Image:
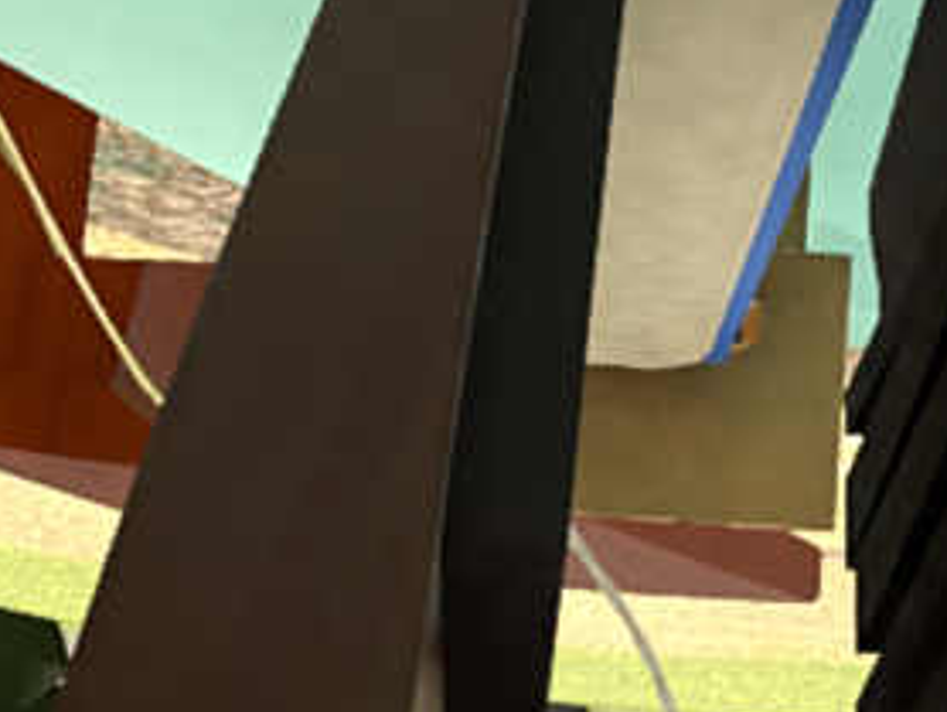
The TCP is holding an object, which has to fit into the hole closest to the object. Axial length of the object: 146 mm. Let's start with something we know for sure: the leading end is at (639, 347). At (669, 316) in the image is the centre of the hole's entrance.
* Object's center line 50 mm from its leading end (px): (717, 48)
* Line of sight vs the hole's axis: 2°
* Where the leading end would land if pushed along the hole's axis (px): (639, 347)
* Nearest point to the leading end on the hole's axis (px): (670, 316)
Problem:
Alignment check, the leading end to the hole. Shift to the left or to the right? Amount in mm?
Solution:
Right, 2 mm
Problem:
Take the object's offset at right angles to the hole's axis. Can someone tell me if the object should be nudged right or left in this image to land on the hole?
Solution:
It should be nudged right.
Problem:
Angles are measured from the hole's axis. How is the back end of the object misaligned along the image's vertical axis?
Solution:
Tilted up
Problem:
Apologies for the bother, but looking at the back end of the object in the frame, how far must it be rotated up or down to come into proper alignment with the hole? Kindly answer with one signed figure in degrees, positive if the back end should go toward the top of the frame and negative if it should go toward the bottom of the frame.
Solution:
-17°
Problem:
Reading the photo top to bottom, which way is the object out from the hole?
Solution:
Toward the bottom
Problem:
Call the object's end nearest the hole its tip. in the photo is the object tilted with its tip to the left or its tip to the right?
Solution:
left
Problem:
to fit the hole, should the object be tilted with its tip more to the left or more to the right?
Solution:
right
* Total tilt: 18°
